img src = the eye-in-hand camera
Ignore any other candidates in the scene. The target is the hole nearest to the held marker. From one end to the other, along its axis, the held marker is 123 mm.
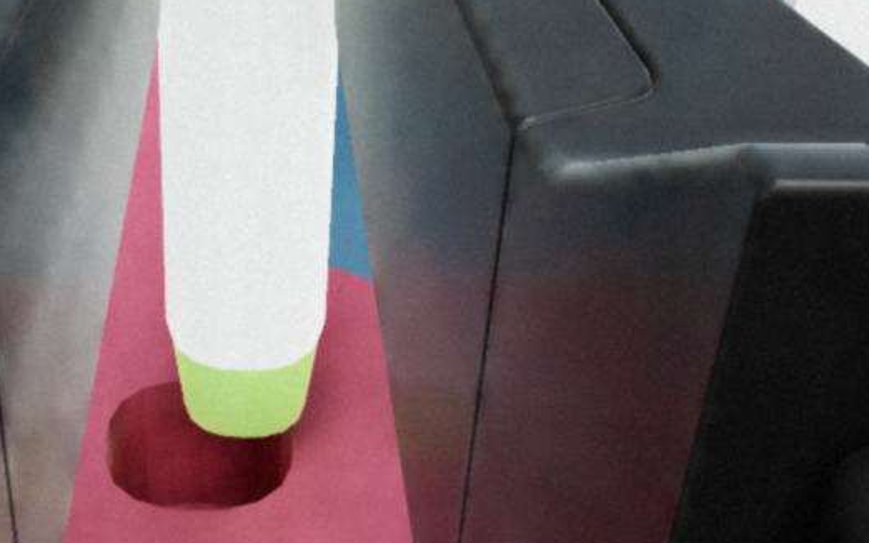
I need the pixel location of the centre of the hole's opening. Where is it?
(199, 442)

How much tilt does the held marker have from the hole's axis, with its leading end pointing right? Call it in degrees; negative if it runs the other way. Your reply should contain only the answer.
0

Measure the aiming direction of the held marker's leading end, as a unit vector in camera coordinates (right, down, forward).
[0.02, 0.69, 0.72]

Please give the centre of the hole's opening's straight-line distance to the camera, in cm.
15.6 cm

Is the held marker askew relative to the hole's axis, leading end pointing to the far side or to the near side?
far side

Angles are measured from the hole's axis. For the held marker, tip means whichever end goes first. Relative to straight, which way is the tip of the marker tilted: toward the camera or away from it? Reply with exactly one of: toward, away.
away

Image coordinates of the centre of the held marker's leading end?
(244, 397)

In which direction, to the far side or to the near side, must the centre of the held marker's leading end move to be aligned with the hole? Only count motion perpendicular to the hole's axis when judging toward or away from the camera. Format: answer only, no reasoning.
near side

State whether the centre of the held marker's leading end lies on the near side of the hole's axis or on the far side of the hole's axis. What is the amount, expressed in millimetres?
2 mm to the far side

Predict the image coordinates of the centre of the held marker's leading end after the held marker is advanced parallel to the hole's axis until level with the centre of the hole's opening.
(244, 426)

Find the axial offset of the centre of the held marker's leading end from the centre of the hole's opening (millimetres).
3

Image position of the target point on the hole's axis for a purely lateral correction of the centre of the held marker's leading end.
(198, 413)

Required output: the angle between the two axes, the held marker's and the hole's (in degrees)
9
